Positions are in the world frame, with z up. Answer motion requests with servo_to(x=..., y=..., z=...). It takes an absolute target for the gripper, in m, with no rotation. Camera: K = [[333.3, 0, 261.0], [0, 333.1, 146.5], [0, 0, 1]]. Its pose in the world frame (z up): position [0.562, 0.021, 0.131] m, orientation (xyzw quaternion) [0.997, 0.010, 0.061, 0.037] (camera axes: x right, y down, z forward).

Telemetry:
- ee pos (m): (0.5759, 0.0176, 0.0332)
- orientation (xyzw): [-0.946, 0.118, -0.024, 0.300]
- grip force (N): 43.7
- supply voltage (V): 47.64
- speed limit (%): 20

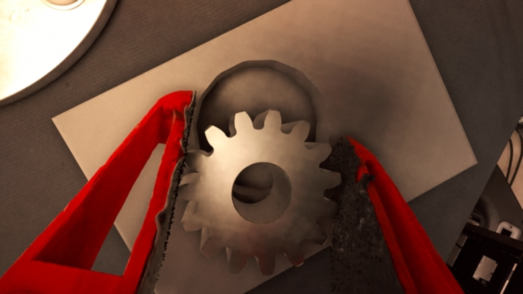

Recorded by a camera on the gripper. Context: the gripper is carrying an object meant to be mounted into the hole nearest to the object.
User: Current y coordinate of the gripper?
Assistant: 0.0176
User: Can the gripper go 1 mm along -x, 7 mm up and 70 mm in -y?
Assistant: servo_to(x=0.5749, y=-0.0524, z=0.0402)
